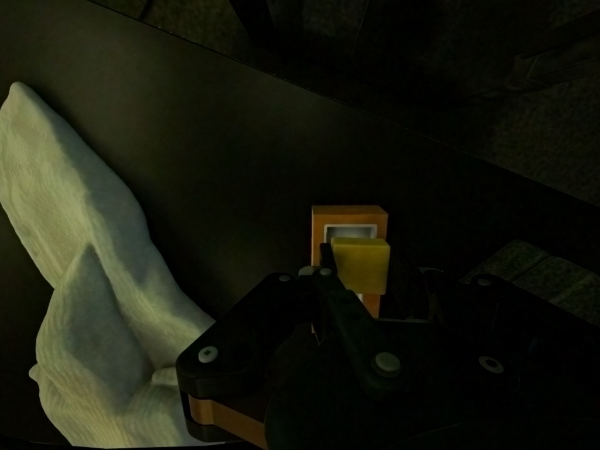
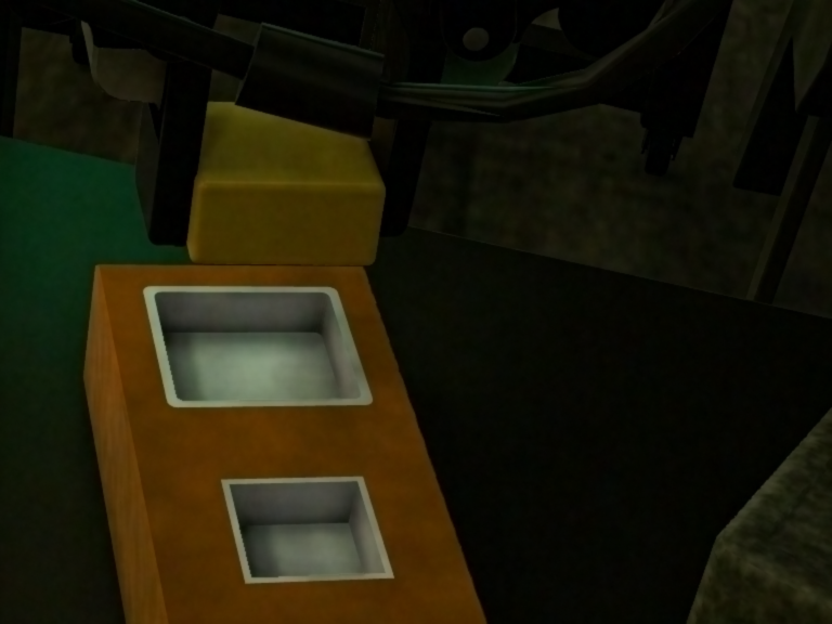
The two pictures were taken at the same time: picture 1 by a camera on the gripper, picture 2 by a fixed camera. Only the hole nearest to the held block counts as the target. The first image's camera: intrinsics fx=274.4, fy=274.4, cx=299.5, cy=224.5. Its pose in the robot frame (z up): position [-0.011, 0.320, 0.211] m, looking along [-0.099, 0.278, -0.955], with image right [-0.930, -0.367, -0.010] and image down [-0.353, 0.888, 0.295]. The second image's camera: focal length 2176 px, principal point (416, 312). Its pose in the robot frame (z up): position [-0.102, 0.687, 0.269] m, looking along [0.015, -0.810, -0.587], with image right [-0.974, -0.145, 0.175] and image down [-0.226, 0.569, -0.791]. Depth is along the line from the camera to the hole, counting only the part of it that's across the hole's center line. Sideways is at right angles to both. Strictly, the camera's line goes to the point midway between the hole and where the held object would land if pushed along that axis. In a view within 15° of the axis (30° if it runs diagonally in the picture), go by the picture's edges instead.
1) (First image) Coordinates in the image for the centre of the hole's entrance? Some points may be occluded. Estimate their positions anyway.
(349, 247)
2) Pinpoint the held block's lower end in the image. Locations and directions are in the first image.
(355, 260)
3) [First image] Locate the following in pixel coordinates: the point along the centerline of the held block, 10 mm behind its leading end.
(358, 266)
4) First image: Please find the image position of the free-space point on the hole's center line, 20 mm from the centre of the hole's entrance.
(354, 259)
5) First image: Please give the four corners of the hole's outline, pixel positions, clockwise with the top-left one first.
(326, 226), (374, 226), (371, 267), (325, 267)
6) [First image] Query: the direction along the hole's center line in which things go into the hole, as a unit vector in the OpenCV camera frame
[0.01, -0.29, 0.96]
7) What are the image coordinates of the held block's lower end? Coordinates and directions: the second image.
(270, 222)
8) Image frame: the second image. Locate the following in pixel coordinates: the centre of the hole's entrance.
(256, 344)
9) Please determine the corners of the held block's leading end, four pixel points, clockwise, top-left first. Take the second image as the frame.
(169, 177), (344, 180), (376, 269), (189, 267)
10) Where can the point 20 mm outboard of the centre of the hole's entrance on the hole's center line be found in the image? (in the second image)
(271, 255)
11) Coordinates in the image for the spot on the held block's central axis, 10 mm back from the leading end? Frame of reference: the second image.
(276, 172)
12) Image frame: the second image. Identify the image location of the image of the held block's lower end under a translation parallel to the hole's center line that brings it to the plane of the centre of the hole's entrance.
(251, 338)
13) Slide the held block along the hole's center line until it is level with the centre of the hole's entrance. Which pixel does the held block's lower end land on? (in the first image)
(348, 245)
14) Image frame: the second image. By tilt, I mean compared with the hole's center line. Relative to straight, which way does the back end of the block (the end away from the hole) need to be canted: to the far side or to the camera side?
Camera side
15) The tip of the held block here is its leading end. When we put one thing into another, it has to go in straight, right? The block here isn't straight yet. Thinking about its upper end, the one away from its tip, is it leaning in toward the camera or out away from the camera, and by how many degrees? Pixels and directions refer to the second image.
Out away from the camera, 4 degrees.
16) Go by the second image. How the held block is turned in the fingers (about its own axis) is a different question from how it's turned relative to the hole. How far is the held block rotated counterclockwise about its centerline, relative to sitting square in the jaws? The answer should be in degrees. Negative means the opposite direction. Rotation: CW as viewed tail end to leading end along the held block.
-1
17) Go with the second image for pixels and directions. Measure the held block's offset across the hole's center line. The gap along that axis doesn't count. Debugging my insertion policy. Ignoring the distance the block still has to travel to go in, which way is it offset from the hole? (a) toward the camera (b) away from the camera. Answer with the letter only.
b
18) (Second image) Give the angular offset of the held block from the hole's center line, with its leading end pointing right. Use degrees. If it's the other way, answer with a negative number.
+2
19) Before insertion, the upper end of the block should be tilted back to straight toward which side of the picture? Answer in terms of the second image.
Right
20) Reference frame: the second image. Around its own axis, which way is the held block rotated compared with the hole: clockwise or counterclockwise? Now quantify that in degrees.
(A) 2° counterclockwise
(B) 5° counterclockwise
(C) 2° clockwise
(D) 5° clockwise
C
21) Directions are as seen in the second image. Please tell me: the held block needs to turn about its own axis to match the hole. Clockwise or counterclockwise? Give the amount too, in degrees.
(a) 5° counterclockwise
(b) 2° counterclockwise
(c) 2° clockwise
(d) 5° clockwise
b
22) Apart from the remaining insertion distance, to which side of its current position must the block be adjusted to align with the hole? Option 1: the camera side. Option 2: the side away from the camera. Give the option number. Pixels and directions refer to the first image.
2
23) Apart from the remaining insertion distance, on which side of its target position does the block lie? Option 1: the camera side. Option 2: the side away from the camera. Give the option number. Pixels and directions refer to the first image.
1
